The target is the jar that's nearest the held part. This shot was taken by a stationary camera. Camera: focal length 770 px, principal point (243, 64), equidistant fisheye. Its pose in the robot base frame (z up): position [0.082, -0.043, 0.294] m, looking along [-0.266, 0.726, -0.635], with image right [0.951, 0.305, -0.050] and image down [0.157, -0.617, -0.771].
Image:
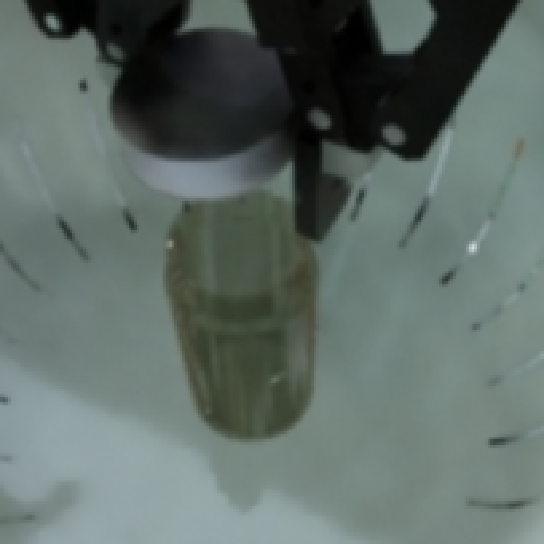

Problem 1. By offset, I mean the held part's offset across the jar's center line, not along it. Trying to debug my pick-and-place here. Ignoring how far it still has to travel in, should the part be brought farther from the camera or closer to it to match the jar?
Closer
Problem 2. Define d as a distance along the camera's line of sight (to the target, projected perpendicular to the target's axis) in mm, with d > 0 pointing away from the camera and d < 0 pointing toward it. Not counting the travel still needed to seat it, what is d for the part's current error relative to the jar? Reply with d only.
8.1
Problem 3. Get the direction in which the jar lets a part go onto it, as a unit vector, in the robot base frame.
[0.00, 0.00, -1.00]
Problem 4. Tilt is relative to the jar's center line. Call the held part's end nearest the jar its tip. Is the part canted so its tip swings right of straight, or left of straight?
Right
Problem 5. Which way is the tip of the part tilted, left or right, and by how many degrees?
Right, 3 degrees
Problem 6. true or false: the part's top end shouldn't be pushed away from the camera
false
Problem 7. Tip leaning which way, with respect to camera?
Away from the camera.
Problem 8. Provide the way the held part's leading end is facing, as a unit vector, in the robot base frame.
[0.04, 0.06, -1.00]
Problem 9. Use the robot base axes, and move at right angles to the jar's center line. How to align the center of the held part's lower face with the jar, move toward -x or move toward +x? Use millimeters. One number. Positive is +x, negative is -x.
6.8
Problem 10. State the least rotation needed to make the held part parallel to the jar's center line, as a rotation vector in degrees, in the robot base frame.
[-4, 2, 0]
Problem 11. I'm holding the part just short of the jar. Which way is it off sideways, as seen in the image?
Left.
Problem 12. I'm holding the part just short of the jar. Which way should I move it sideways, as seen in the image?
Right.
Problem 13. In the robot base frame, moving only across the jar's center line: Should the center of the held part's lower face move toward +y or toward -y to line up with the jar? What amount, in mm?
-y, 5.9 mm
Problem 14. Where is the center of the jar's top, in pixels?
(238, 239)
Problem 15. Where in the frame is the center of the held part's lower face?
(211, 128)
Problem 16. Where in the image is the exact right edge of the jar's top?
(311, 231)
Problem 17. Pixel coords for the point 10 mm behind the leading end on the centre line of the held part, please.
(205, 99)
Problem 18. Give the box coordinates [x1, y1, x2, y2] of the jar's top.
[165, 185, 311, 300]
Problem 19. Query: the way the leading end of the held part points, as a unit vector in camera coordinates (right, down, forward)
[0.10, 0.74, 0.67]
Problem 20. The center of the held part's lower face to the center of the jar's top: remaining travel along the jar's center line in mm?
33.9 mm
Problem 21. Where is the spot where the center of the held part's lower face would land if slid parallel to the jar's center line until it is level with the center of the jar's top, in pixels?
(221, 218)
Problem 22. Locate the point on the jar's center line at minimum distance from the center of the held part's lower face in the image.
(230, 151)
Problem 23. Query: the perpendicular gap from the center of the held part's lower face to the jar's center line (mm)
9.0 mm
